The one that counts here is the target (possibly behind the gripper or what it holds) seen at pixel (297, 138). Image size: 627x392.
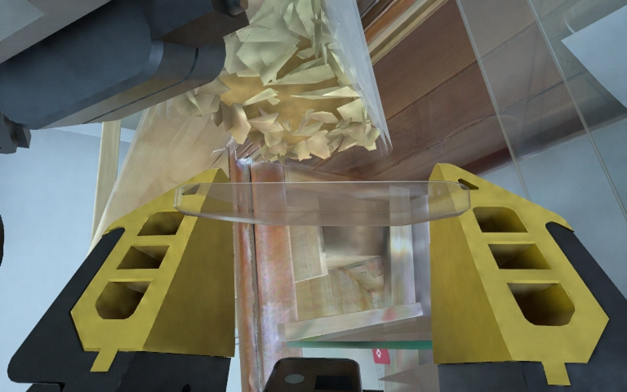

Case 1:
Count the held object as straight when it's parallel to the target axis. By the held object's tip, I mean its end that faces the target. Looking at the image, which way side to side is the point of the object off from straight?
Right
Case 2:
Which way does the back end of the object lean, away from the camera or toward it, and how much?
Away from the camera, 12 degrees.
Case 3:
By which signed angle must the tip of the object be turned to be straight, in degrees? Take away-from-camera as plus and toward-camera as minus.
+12°
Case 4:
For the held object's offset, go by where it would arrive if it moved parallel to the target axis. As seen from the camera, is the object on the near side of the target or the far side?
near
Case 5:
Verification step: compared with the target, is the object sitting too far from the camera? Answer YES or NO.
NO
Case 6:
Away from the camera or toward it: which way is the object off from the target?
toward
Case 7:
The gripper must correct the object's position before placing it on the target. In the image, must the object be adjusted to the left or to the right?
To the left
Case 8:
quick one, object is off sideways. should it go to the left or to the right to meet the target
to the left
